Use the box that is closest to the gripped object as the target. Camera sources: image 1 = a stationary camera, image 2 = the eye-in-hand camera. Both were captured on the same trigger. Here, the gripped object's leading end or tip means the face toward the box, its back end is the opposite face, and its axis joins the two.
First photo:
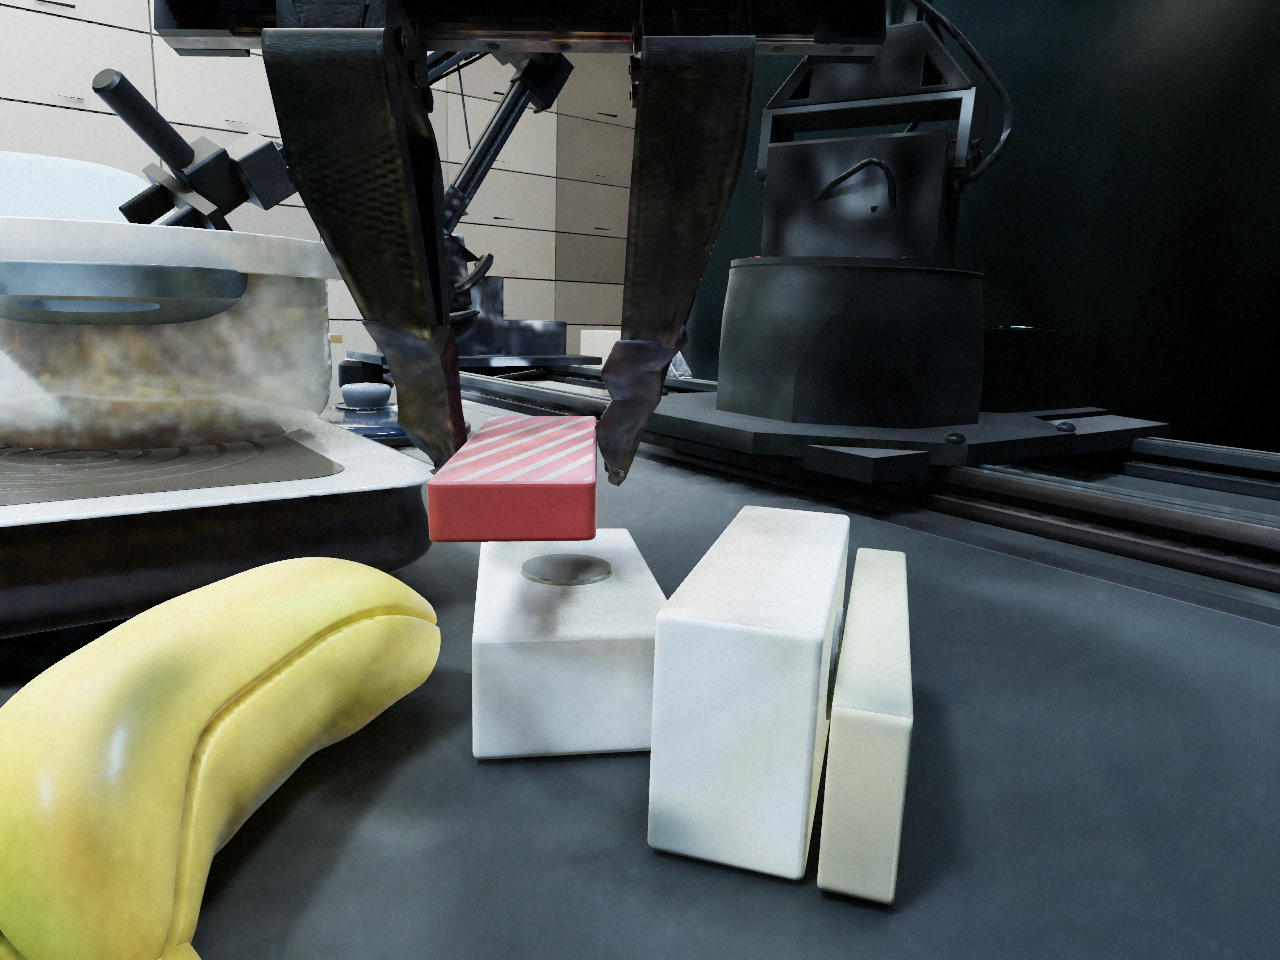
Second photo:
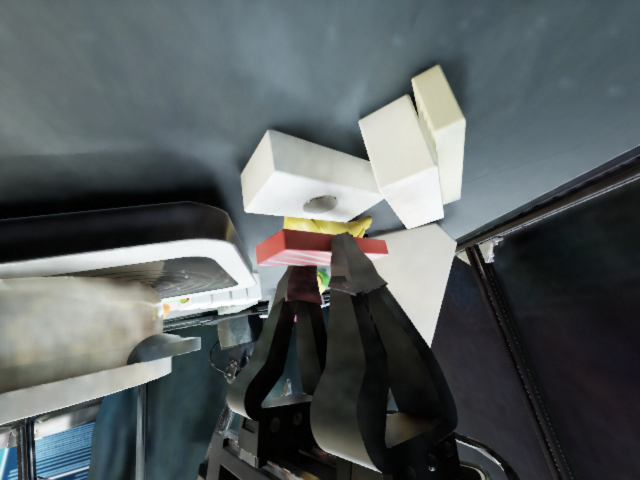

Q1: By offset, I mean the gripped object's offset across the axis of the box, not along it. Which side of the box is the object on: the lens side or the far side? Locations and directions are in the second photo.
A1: the far side
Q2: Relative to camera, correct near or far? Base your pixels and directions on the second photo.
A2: Near
